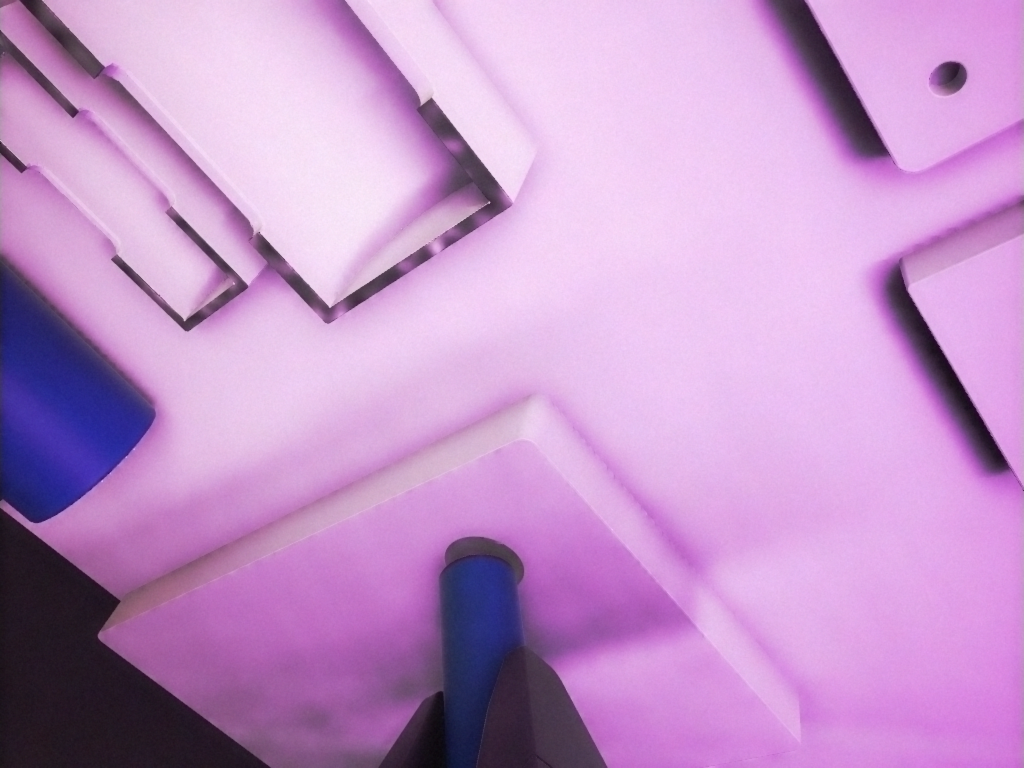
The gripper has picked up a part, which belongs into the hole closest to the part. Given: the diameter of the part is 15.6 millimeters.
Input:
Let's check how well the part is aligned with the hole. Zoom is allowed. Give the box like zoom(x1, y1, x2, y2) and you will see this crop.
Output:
zoom(290, 478, 580, 768)
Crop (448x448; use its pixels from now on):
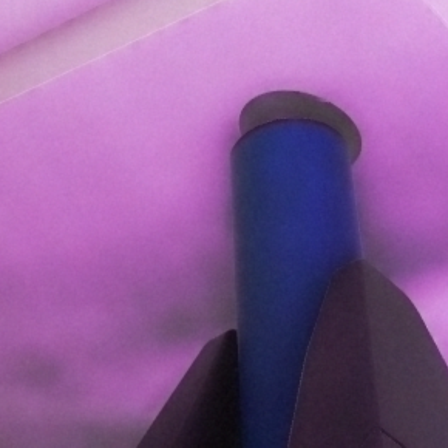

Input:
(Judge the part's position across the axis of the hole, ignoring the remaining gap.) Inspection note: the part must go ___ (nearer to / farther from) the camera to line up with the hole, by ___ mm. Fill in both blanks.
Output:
Farther from, 2.9 mm

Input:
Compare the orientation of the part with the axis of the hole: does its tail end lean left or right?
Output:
Right

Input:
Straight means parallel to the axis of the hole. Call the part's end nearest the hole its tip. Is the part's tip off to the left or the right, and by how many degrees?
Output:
The left, 17°

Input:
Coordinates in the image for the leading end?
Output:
(289, 154)

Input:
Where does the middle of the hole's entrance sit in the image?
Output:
(299, 135)

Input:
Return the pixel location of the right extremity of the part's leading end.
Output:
(347, 158)

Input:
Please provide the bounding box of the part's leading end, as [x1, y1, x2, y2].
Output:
[229, 114, 348, 193]

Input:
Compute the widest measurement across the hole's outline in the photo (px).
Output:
124 px

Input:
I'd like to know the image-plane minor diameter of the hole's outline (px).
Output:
79 px

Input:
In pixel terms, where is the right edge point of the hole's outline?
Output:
(359, 153)

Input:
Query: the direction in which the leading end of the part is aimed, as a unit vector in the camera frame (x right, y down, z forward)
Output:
[-0.10, -0.61, 0.79]

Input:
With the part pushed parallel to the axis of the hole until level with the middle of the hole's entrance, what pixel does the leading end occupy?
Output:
(299, 120)
